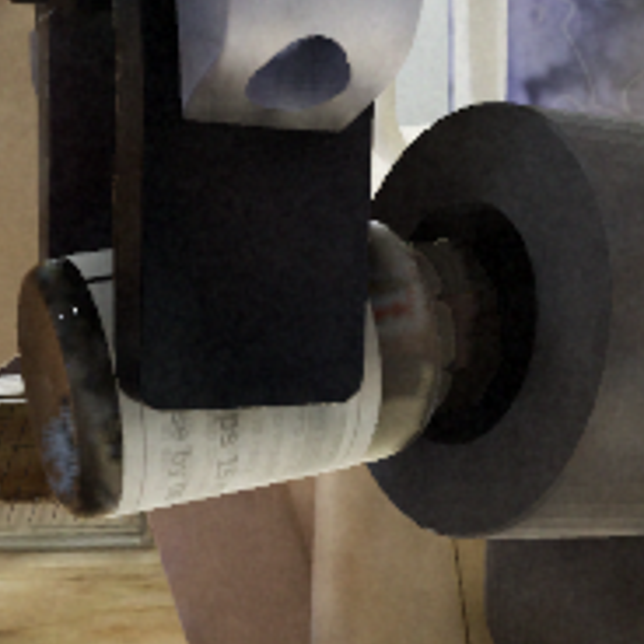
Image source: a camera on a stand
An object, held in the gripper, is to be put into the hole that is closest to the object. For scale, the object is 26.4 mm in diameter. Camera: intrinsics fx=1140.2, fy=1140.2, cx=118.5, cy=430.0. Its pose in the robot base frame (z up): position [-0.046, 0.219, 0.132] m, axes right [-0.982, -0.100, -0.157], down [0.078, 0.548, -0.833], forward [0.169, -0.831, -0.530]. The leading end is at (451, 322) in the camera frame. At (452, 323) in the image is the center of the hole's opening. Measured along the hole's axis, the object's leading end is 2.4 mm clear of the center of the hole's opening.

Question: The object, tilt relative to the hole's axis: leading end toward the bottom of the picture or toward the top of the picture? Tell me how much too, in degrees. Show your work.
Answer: Leading end at (451, 322)
30 mm back along its center line: (196, 368)
If it were straight, that would be at (202, 308)
The difference has a component of 60.2 px toward the bottom of the picture
At about 9.89 px/mm, that's 60.2 / 9.89 = 6.1 mm
Its tail end leans asin(6.1 / 30) = 12° that way, so its leading end points toward the top of the picture
Final answer: up, 12°
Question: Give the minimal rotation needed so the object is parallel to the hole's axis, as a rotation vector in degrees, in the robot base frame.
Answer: [5, -11, 0]
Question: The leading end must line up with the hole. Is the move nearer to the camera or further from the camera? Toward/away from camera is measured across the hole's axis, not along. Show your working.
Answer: Leading end at (451, 322), hole at (452, 323)
Gap along the axis ≈ 2.4 mm
Pushed straight in, it lands at (469, 323)
Its miss has a component of 17.4 px nearer to the camera
Scale that way ≈ 5.62 px/mm
Offset = 17.4 / 5.62 = 3.1 mm
Final answer: further
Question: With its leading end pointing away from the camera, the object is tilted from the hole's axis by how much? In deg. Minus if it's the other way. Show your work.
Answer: If it were straight, the object would be seen about 53° from end-on
It's seen about 58° from end-on
Its tail end leans 58 - 53 = 5° further from the camera, so its leading end points nearer to the camera
Final answer: -5
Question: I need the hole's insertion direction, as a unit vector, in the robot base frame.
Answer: [-0.86, -0.38, -0.34]
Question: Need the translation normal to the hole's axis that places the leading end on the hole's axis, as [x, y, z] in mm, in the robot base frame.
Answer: [1.5, -2.5, -1.1]
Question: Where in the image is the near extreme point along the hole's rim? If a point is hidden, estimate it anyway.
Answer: (536, 327)
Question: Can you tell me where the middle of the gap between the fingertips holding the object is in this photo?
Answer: (178, 381)
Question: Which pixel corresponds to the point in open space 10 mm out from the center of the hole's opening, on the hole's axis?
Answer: (376, 318)
